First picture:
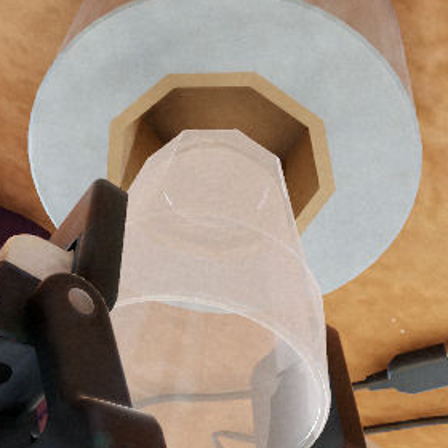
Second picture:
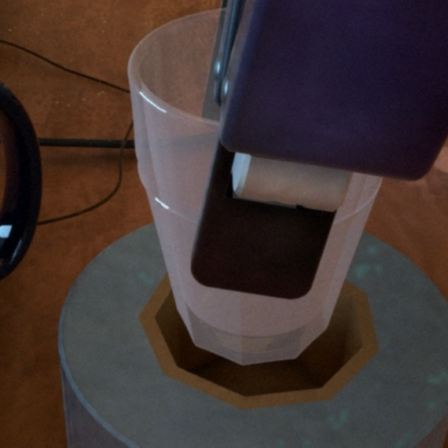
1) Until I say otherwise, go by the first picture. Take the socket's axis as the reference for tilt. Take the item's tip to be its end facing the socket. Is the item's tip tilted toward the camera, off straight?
Yes.

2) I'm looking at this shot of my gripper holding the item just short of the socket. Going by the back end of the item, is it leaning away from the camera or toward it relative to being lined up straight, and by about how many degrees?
Away from the camera, 1.5°

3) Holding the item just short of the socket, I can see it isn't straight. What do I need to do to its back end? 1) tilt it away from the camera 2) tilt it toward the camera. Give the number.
2

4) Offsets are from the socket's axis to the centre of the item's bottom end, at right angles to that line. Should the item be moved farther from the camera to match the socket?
No

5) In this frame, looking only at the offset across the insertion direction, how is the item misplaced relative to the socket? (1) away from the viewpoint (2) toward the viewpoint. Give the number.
1

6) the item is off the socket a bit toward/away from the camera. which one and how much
away, 2 mm
